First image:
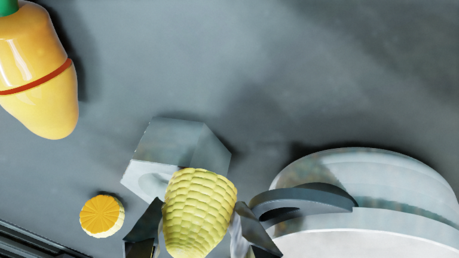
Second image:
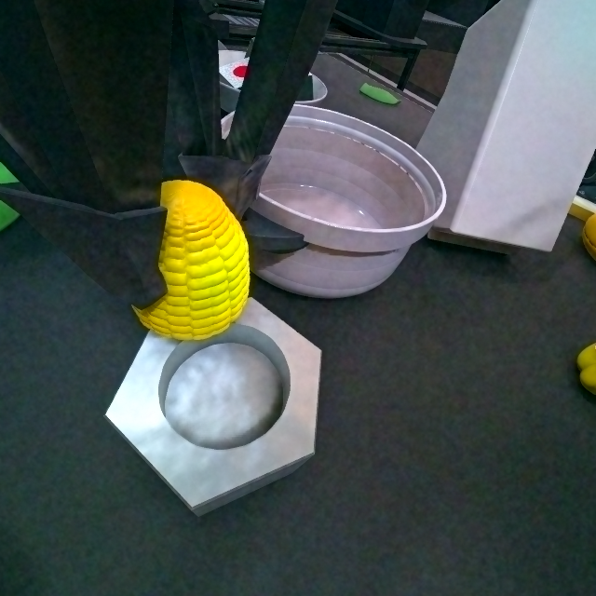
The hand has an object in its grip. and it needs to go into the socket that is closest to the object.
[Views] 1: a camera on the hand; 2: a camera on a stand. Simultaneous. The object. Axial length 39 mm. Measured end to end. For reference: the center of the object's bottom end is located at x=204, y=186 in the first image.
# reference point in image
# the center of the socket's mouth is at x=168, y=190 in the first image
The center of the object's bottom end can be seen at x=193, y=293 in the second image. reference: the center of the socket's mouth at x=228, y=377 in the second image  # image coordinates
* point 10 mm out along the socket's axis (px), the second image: x=229, y=363
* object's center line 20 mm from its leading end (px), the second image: x=189, y=250
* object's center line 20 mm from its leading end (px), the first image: x=194, y=221
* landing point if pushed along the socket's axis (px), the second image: x=194, y=300

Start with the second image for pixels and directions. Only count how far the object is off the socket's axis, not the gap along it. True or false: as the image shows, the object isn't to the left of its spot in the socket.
False
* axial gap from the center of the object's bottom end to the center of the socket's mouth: 4 mm
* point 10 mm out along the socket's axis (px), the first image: x=163, y=205

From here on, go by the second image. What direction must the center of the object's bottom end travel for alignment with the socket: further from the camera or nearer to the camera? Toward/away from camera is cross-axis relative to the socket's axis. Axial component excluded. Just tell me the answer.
nearer

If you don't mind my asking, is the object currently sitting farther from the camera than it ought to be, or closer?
farther
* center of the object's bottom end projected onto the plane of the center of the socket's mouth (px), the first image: x=205, y=180
